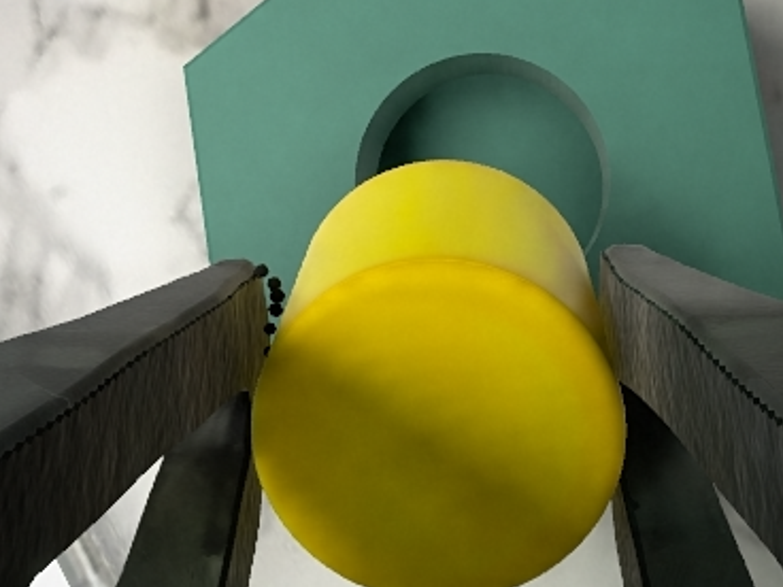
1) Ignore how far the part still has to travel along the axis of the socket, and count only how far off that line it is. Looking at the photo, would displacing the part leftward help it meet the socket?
No

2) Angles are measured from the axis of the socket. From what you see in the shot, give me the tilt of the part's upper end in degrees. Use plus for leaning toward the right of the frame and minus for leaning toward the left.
3°

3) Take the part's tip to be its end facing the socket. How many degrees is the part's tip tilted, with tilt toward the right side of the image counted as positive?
-3°

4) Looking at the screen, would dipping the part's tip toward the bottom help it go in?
Yes

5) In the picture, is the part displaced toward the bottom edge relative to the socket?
Yes

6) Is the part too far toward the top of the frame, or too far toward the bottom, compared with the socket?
Too far toward the bottom
